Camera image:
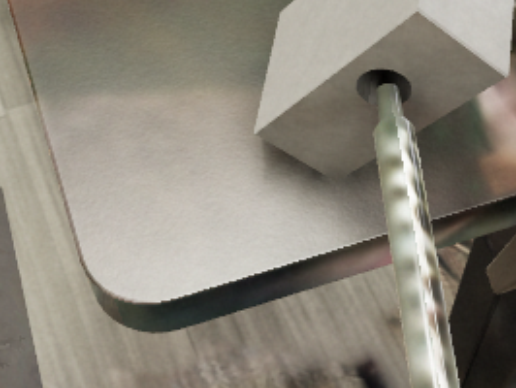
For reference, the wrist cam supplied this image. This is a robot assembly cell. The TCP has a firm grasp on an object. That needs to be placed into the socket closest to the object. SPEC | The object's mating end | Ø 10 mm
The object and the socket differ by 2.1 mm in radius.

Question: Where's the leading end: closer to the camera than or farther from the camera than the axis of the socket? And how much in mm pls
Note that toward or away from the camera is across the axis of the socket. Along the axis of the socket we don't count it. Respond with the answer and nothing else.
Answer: 0.0 mm
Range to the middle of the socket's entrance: 23.8 cm
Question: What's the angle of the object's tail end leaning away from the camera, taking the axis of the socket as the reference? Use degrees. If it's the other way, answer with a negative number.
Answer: -3
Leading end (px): [387, 91]
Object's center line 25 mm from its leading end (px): [399, 170]
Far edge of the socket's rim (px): [381, 106]
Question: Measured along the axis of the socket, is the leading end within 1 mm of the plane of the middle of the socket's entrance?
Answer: Yes
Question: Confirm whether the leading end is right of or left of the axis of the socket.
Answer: Right
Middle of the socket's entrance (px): [383, 88]
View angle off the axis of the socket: 49°
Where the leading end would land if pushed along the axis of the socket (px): [387, 88]
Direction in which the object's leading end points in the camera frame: [-0.09, -0.87, 0.48]
